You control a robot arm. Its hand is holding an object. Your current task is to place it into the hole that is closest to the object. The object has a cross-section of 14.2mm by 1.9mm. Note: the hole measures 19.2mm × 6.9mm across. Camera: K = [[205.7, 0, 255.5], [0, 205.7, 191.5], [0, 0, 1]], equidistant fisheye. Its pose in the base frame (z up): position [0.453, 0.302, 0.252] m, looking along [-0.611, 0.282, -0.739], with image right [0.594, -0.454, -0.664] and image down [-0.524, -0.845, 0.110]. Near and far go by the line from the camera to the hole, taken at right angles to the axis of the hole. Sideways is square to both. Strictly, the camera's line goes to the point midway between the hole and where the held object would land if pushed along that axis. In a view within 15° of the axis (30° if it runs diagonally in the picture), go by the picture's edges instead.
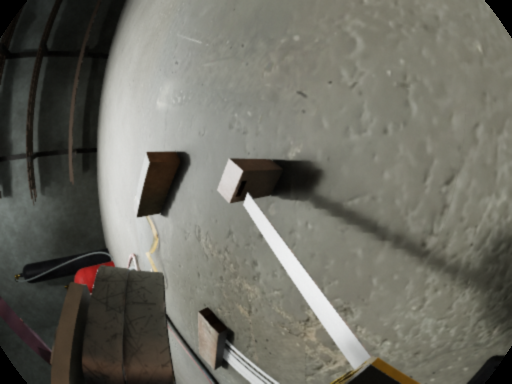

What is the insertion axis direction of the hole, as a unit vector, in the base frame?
[-0.37, 0.93, 0.00]
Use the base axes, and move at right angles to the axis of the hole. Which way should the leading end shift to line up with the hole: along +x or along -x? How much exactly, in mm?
+x, 6 mm
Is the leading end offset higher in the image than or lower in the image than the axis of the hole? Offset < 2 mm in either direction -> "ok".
lower
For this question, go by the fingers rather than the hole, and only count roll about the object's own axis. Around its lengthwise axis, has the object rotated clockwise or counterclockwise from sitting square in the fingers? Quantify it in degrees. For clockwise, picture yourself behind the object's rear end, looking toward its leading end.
Unclear from this view: probably between 8° clockwise and 22° counterclockwise. A closer look or another angle would help.
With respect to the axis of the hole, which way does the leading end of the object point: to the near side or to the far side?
far side
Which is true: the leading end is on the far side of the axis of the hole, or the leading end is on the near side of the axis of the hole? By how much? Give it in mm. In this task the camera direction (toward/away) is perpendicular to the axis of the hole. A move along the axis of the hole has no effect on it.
far side, 6 mm
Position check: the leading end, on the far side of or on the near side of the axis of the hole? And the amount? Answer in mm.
far side, 6 mm
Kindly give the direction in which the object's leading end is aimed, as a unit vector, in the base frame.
[-0.47, 0.79, -0.39]
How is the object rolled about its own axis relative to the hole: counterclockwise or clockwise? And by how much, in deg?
Hard to tell from this view: probably between 10° clockwise and 20° counterclockwise. A closer look or another angle would help.
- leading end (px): (246, 198)
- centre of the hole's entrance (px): (241, 188)
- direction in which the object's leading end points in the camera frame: [-0.38, -0.47, 0.80]
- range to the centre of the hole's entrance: 20.0 cm
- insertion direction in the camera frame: [-0.64, -0.59, 0.49]
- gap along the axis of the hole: 9 mm
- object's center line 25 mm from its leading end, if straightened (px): (263, 215)
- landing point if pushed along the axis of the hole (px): (240, 193)
